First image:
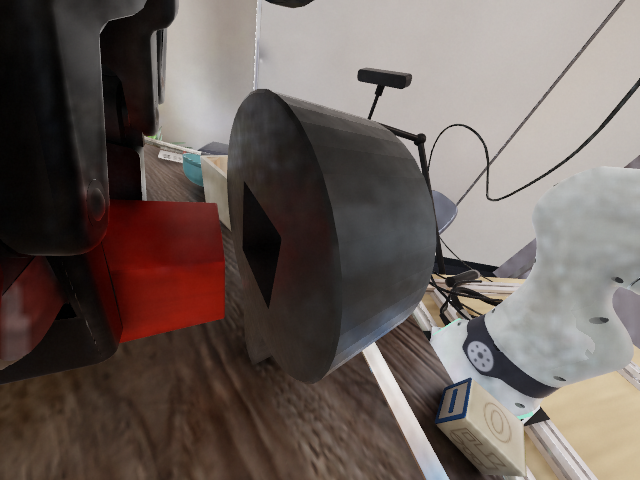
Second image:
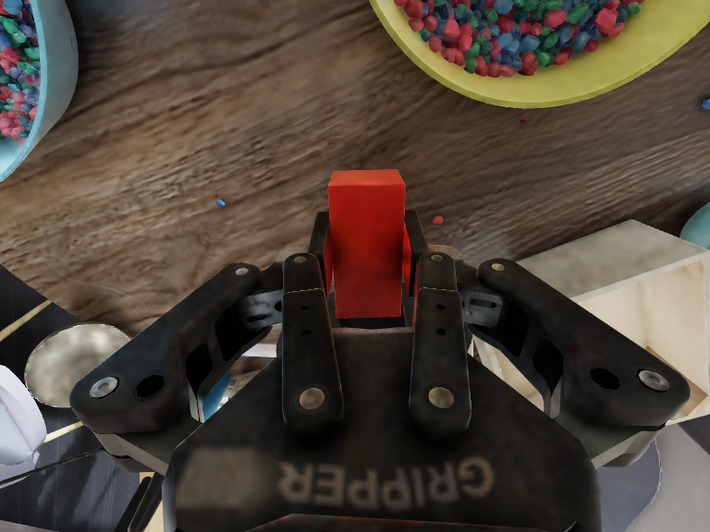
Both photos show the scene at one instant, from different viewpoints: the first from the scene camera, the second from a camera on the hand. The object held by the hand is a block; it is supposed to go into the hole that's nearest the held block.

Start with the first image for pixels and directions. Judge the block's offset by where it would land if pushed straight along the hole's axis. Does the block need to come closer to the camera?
Yes.
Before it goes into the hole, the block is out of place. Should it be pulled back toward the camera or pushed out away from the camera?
Pulled back
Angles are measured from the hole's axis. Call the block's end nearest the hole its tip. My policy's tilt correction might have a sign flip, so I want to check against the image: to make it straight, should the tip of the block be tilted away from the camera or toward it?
The tip should be tilted away from the camera.
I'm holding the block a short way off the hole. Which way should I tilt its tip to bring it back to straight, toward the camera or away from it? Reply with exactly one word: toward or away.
away
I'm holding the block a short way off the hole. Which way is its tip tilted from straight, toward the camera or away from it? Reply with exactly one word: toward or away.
toward
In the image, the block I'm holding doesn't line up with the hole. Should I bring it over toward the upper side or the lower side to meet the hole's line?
upper
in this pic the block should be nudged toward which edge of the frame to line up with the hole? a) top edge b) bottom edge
a
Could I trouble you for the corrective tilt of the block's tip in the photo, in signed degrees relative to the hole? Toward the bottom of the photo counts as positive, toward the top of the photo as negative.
-6°
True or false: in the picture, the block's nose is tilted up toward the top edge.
False
